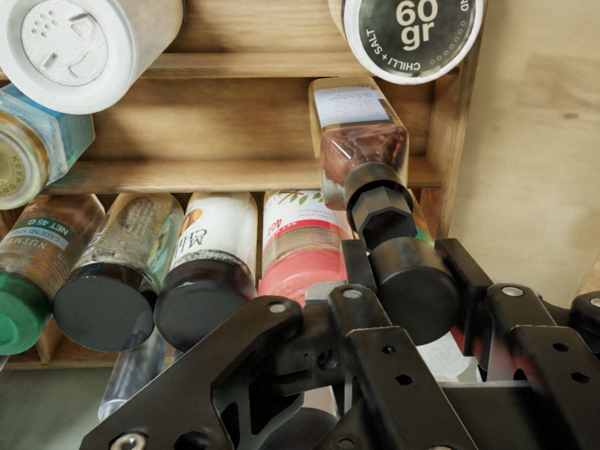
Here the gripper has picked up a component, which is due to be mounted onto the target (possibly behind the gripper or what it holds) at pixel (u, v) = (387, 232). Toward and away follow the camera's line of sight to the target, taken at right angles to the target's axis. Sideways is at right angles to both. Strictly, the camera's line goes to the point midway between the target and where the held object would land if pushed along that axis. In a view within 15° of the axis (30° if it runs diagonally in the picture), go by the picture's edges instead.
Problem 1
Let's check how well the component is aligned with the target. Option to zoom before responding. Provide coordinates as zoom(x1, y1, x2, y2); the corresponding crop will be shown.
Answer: zoom(300, 180, 470, 350)
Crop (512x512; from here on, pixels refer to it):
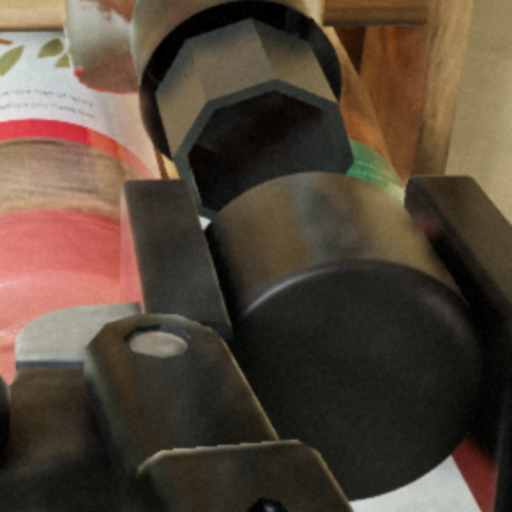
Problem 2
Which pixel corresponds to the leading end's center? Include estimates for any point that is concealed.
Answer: (306, 283)
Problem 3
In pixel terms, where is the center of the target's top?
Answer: (262, 160)
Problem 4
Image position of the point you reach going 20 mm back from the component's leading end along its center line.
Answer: (348, 388)
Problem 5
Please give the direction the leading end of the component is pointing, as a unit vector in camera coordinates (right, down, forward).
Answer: [-0.01, -0.40, 0.92]
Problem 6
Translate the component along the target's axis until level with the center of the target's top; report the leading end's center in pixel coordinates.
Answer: (265, 172)
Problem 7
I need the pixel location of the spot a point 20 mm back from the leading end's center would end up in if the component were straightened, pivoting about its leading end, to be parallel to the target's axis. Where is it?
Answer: (352, 408)
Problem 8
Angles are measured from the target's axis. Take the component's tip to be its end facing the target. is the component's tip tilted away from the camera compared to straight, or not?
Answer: yes
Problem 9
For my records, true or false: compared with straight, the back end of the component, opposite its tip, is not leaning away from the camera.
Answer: True
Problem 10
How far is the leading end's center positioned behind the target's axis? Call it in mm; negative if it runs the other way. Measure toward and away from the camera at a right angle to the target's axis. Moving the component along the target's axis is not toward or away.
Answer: 2
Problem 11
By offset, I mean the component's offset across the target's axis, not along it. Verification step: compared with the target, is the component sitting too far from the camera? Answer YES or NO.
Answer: YES
